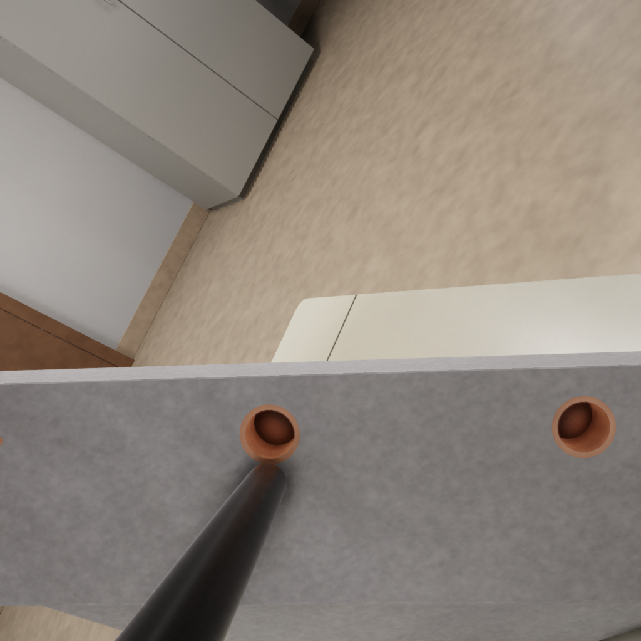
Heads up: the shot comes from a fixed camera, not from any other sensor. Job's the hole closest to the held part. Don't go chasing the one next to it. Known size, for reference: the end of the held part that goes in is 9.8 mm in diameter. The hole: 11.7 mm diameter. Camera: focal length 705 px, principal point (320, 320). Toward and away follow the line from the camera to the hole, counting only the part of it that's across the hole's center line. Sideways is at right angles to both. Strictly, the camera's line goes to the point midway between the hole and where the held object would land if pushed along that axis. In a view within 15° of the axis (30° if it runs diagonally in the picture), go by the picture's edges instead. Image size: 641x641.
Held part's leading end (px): (268, 480)
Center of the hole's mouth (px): (269, 434)
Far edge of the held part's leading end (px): (259, 497)
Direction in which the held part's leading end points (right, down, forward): [0.09, -0.06, 0.99]
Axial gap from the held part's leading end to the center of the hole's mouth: 2 mm
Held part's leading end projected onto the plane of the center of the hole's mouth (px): (269, 478)
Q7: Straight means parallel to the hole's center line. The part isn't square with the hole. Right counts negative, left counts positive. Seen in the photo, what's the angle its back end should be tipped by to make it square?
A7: -2°
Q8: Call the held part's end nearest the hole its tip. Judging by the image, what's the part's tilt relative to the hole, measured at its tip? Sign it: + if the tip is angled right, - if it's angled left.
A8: 2°
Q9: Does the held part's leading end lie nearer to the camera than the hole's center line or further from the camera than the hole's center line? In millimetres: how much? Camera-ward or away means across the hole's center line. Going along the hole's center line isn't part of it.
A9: Further, 10 mm
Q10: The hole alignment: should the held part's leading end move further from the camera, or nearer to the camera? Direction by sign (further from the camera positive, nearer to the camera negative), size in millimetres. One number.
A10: -10
